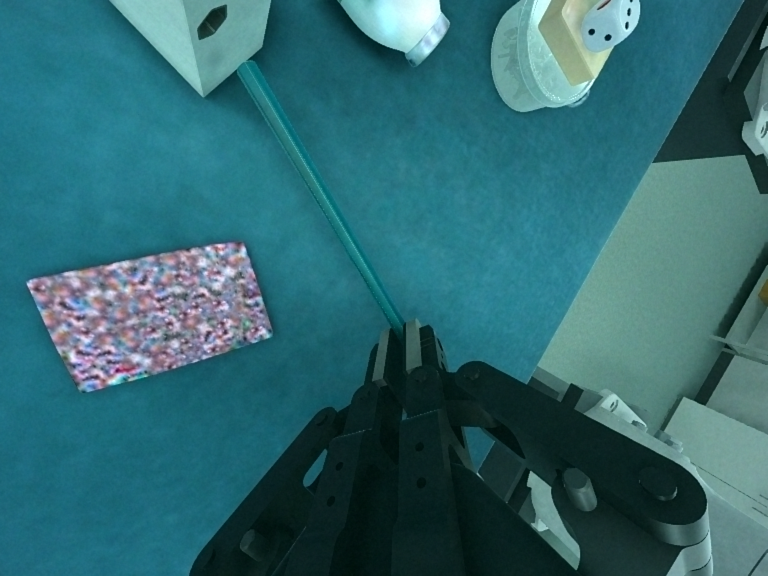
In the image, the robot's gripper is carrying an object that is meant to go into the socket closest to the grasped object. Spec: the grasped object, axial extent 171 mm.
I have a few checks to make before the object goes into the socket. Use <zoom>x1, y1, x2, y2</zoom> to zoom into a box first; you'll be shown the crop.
<zoom>180, 0, 400, 220</zoom>
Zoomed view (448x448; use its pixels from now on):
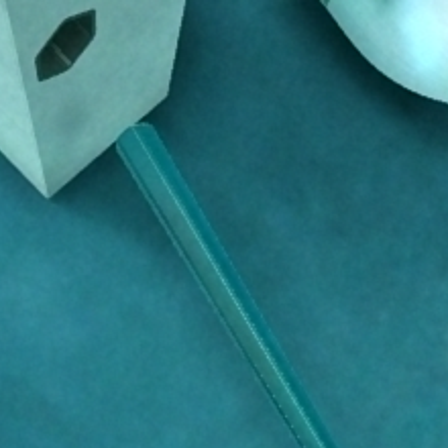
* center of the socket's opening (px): (66, 46)
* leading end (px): (132, 134)
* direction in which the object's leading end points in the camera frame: [-0.46, -0.80, -0.38]
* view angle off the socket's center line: 72°
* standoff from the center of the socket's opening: 9.9 mm
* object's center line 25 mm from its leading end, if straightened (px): (244, 266)
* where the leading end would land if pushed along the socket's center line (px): (79, 72)
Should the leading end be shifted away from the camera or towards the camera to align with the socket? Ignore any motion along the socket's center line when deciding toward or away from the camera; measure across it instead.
towards
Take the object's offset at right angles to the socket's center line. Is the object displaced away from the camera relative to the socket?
Yes
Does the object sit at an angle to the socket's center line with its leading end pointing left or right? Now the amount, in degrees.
right, 12°
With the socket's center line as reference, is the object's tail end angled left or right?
left
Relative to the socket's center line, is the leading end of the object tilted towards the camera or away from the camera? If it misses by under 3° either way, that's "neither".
away
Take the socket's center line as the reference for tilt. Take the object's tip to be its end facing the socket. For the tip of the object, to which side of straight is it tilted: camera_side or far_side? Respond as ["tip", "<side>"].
["tip", "far_side"]
